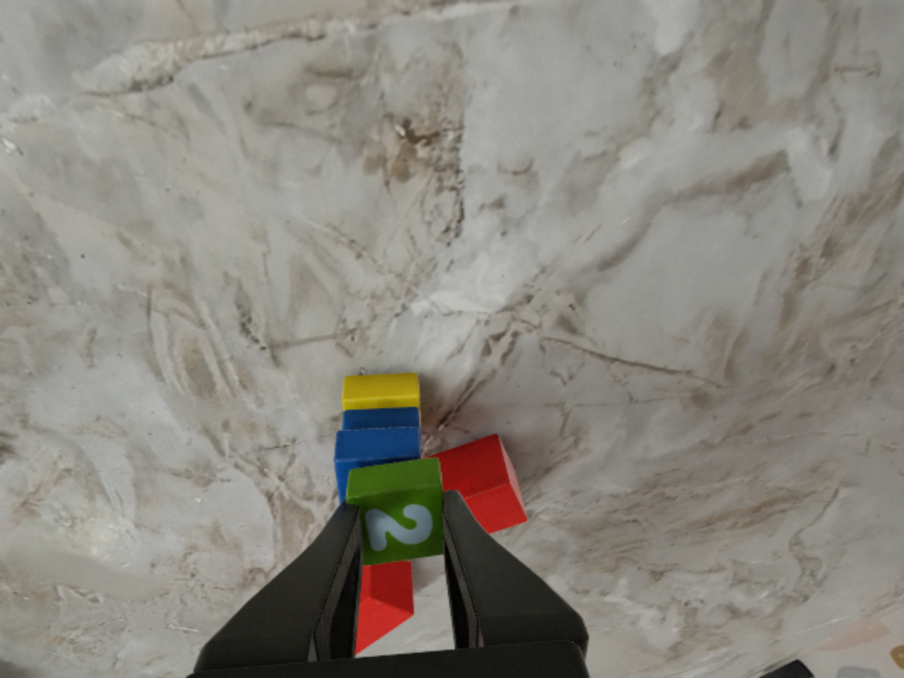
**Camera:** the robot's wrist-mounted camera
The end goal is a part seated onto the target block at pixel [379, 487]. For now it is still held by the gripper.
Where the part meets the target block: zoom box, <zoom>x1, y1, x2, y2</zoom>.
<zoom>260, 380, 510, 630</zoom>
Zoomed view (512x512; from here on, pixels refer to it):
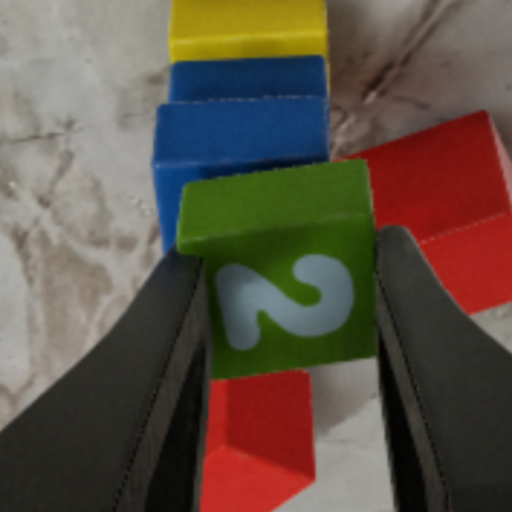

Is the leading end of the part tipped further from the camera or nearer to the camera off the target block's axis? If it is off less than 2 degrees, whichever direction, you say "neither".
further

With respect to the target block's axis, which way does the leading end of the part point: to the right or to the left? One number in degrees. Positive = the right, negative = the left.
1.4

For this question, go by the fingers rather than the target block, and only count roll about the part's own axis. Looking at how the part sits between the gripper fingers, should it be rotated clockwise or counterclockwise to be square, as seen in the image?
Clockwise

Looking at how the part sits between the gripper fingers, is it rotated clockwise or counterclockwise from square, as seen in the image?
Counterclockwise

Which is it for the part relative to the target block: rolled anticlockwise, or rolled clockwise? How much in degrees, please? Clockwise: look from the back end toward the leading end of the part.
5.8 degrees anticlockwise

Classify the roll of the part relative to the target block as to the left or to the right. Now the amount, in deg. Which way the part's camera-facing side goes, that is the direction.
5.8 degrees left
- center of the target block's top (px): (243,220)
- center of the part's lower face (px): (287,238)
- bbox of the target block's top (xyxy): [147, 154, 330, 281]
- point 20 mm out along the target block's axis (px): (243,327)
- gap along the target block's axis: 4.8 mm
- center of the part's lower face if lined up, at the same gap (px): (243,243)
